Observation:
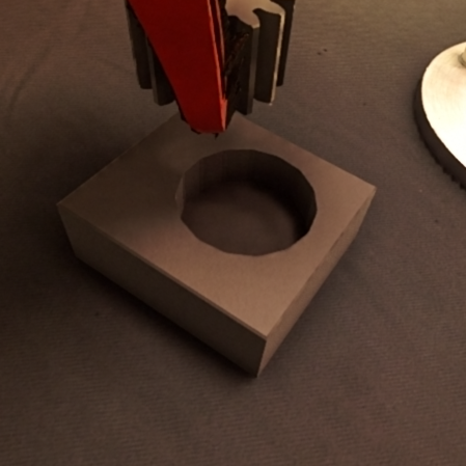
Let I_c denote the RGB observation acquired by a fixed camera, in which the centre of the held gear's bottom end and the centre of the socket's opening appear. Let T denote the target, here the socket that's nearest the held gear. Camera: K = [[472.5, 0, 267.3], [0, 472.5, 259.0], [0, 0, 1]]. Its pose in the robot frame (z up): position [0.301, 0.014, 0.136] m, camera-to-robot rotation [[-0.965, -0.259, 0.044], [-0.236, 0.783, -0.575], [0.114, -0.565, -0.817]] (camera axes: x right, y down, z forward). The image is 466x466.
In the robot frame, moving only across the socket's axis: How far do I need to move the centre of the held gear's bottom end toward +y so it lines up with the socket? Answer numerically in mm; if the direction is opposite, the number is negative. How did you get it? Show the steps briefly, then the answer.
Move to the right ≈ 13.3 mm, along [-0.97, -0.24, 0.00]
Move further from the camera ≈ -23.3 mm, along [0.24, -0.97, 0.00]
y: 13.3 × -0.24 + -23.3 × -0.97 = 19.4 mm
Answer: 19.4
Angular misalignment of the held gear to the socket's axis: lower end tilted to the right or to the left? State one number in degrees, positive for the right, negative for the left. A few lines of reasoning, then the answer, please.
Lower end at [210, 70]
10 mm back along its center line: [210, 38]
If it were straight, that would be at [211, 38]
The difference has a component of 0.7 px to the left
At about 3.73 px/mm, that's 0.7 / 3.73 = 0.2 mm
Its back end leans asin(0.2 / 10) = 1° that way, so its lower end points to the right
Answer: 1
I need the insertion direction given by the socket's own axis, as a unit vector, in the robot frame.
[0.00, 0.00, -1.00]
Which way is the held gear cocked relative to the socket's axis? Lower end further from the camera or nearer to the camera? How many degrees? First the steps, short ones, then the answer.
If it were straight, the held gear would be seen about 56° from end-on
It's seen about 55° from end-on
Its back end leans 56 - 55 = 1° nearer to the camera, so its lower end points further from the camera
Answer: 1 degree further
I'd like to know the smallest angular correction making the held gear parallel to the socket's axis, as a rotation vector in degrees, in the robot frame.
[2, -1, 0]
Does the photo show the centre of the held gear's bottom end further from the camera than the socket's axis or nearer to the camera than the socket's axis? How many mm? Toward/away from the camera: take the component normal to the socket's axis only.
23.3 mm further
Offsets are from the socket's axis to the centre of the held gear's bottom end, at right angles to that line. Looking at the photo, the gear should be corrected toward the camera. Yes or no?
Yes
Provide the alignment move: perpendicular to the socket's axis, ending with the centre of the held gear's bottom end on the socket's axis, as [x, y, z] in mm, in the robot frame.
[-18.5, 19.4, 0.0]
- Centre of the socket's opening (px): [247, 198]
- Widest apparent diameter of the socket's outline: 141 px
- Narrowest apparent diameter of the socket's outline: 105 px
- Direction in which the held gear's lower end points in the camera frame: [-0.10, 0.54, 0.83]
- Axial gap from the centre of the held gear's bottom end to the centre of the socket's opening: 27.1 mm
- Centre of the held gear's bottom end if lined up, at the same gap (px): [255, 128]
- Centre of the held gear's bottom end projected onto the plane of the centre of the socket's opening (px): [209, 143]
